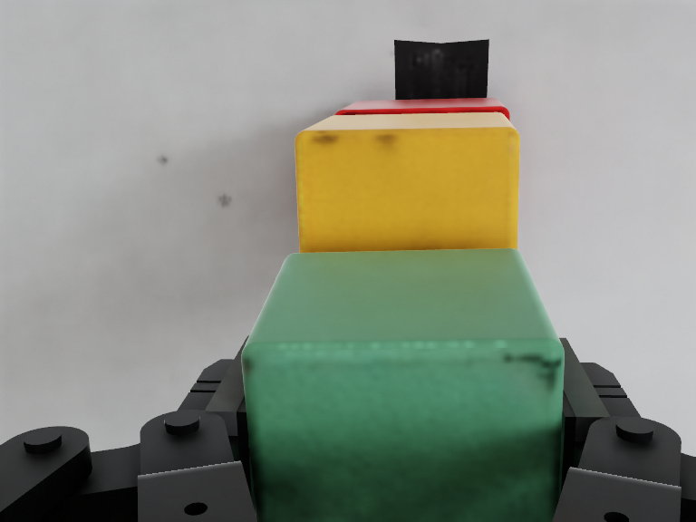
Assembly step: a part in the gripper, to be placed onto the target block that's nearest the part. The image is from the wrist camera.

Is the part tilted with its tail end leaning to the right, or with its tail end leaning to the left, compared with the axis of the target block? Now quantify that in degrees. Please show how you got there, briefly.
Leading end at [404, 356]
30 mm back along its center line: [404, 429]
If it were straight, that would be at [394, 419]
The difference has a component of 11.9 px to the right
At about 5.81 px/mm, that's 11.9 / 5.81 = 2.0 mm
Its tail end leans asin(2.0 / 30) = 4° that way, so its leading end points to the left
So: 4 degrees right
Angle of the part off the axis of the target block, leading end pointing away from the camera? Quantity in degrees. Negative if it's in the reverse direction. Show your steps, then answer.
If it were straight, the part would be seen about 21° from end-on
It's seen about 25° from end-on
Its tail end leans 25 - 21 = 4° further from the camera, so its leading end points nearer to the camera
So: -4
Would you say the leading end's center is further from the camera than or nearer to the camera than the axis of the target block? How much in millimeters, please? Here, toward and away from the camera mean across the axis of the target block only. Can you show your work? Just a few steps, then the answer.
Leading end at [404, 356], target block at [405, 241]
Gap along the axis ≈ 9.2 mm
Pushed straight on, it lands at [407, 340]
Its miss has a component of 96.9 px further from the camera
Scale that way ≈ 4.42 px/mm
Offset = 96.9 / 4.42 = 21.9 mm
So: 21.9 mm further
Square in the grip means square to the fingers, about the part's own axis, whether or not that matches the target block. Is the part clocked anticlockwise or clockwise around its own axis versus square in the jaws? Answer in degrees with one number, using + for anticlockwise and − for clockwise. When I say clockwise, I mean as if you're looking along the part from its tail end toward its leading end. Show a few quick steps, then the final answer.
Across its leading end, its midline runs from [293, 357] to [518, 354]
Square in the fingers, that would run from [293, 355] to [518, 356]
So it's rolled about 1° anticlockwise
So: +1
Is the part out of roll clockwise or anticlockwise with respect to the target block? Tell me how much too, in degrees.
1 degree anticlockwise
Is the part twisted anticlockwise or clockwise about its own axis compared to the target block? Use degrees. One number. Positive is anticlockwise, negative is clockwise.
+1
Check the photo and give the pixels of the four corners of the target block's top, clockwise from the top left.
[293, 133], [519, 129], [514, 346], [303, 343]
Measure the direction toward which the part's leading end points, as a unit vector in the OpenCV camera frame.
[0.07, -0.31, 0.95]
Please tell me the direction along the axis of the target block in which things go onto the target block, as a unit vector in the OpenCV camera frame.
[0.13, -0.25, 0.96]
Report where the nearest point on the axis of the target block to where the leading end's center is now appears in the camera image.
[403, 251]
